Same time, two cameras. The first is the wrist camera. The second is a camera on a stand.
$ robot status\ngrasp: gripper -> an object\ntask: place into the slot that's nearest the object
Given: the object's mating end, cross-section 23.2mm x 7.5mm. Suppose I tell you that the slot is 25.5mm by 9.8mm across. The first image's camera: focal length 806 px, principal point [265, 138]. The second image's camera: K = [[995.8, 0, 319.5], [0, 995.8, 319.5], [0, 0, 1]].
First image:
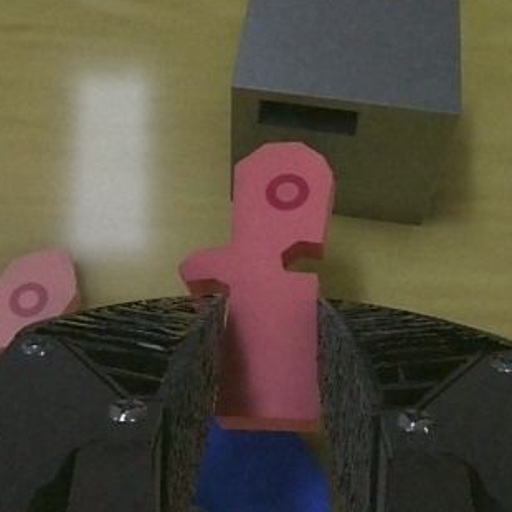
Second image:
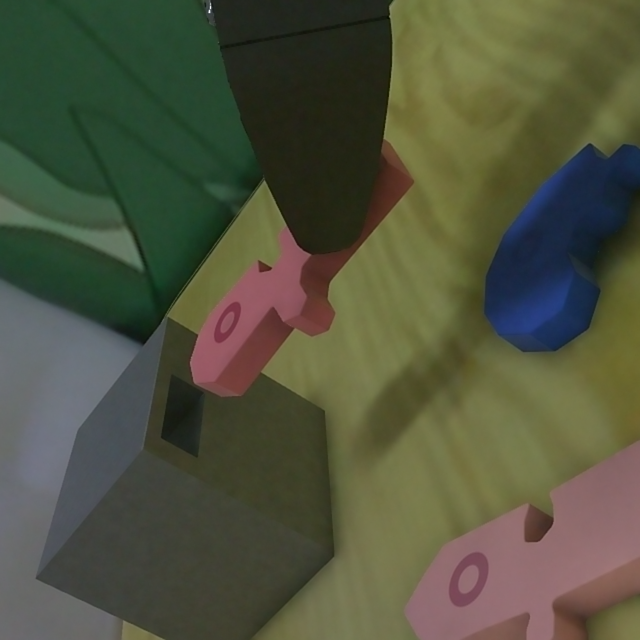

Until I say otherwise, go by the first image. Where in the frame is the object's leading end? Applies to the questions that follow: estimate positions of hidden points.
[285, 150]
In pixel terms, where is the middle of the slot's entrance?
[307, 118]
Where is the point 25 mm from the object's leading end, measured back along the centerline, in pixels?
[279, 241]
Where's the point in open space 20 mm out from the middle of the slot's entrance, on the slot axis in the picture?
[299, 182]
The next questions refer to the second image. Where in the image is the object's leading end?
[204, 379]
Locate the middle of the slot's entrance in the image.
[184, 414]
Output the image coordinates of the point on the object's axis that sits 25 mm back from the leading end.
[270, 298]
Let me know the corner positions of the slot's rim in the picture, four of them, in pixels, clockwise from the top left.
[171, 373], [205, 393], [197, 458], [160, 437]
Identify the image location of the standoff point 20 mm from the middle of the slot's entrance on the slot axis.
[232, 355]
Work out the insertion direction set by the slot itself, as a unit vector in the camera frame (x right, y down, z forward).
[-0.60, 0.70, 0.39]
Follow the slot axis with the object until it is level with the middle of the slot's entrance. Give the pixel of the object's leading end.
[172, 418]
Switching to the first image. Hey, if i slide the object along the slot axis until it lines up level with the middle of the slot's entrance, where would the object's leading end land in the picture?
[292, 108]
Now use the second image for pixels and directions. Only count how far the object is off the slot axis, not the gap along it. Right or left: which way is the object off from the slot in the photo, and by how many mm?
Left, 1.5 mm
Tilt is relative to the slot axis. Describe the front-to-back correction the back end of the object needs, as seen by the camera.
Leaning toward the camera
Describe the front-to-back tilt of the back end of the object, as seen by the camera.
Leaning away from the camera
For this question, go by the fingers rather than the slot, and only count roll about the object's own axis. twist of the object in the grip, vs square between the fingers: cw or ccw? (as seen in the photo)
ccw
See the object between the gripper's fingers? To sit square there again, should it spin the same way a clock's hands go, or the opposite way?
It should spin the same way as a clock's hands, by 8°.
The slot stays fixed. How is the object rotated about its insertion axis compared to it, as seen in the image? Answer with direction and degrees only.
counterclockwise 9 degrees
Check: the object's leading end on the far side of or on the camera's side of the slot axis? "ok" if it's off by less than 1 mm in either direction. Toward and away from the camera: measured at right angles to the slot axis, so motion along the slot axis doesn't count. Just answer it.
Camera's side
